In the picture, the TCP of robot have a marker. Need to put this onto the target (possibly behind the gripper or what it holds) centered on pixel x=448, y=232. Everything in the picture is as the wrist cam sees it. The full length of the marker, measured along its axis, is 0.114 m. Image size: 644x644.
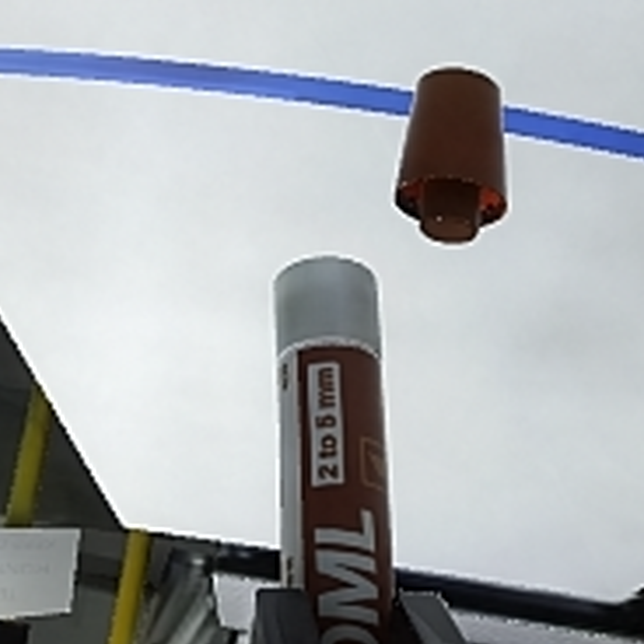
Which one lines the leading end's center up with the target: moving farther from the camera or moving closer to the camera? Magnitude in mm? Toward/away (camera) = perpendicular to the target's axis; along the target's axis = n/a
Closer, 12 mm
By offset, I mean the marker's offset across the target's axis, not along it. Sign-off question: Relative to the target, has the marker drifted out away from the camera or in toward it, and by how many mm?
Out away from the camera, 12 mm
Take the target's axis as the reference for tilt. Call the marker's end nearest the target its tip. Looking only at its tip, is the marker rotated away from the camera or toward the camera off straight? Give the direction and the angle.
Away from the camera, 9.6°
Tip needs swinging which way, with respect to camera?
Toward the camera.
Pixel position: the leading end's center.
(325, 284)
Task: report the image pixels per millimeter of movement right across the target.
6.1
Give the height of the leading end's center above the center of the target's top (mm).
7 mm
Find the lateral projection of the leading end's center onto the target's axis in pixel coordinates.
(445, 270)
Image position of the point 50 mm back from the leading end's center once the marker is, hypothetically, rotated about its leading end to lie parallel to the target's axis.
(285, 570)
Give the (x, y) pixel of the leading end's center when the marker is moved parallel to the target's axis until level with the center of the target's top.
(329, 248)
